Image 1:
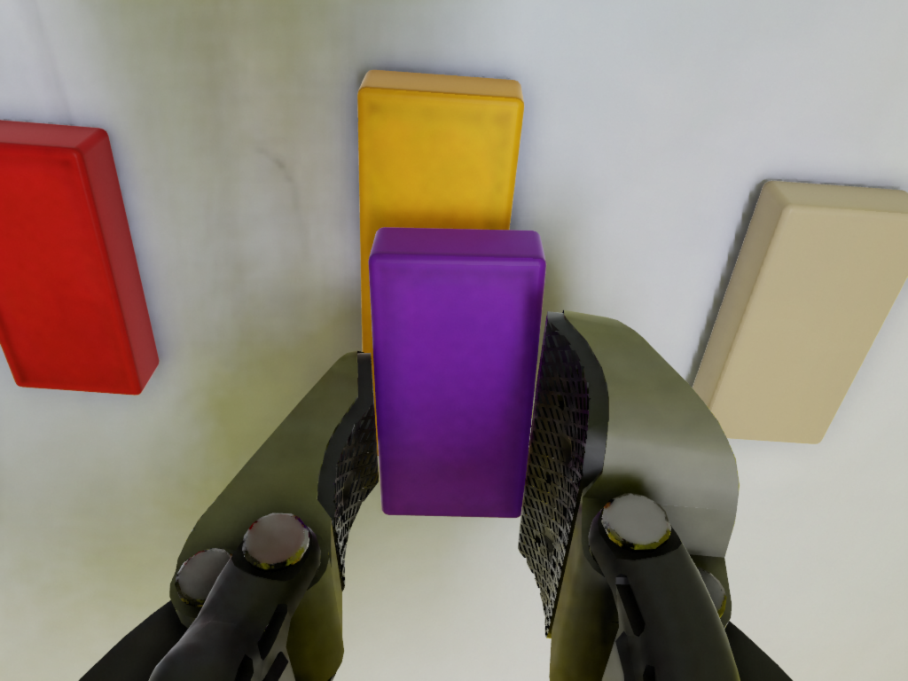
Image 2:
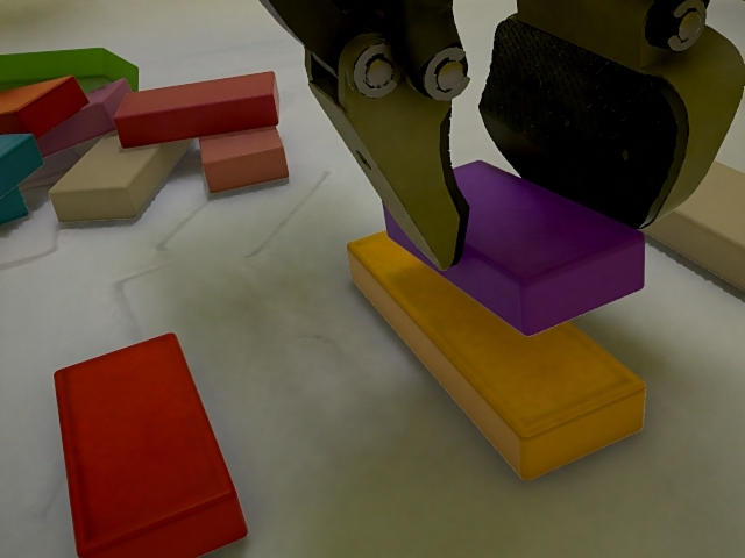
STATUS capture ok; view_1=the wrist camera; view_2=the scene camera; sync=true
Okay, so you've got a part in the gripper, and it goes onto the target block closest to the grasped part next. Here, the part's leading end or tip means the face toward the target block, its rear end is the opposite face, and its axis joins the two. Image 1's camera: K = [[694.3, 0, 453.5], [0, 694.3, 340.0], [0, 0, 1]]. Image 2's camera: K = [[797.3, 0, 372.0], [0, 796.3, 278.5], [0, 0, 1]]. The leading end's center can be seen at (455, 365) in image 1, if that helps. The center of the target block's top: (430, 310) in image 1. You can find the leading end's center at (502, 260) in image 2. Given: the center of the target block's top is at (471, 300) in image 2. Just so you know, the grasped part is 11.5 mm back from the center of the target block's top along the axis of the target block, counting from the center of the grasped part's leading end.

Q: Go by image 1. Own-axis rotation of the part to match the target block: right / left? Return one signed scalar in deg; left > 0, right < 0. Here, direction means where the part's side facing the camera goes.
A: -3
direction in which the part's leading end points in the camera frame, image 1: [0.02, -0.53, 0.85]
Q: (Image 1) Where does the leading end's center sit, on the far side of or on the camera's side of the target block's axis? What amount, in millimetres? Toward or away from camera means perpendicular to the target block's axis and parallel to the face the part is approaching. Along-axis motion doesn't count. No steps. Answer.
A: 5 mm to the far side
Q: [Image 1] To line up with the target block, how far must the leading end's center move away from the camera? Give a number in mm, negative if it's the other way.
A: -5
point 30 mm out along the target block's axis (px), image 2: (462, 186)
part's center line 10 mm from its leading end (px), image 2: (499, 220)
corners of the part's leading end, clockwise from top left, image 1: (375, 224), (541, 228), (518, 477), (386, 474)
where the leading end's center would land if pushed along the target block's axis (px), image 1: (456, 332)
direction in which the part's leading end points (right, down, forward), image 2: [0.15, 0.87, 0.47]
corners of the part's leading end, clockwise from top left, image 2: (385, 237), (484, 203), (648, 289), (526, 340)
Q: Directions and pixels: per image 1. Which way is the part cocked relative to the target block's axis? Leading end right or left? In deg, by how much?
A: 0°
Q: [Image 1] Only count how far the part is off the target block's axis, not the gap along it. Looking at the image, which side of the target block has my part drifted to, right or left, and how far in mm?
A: Right, 6 mm
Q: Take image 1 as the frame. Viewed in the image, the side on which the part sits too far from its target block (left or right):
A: Right
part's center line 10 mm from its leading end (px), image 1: (454, 395)
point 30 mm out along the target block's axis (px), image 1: (420, 405)
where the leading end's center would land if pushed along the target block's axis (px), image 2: (504, 302)
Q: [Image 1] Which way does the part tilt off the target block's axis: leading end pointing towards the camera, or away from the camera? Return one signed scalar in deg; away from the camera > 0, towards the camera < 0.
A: 4
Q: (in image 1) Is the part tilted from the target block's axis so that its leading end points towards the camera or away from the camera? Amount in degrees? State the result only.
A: 4° away
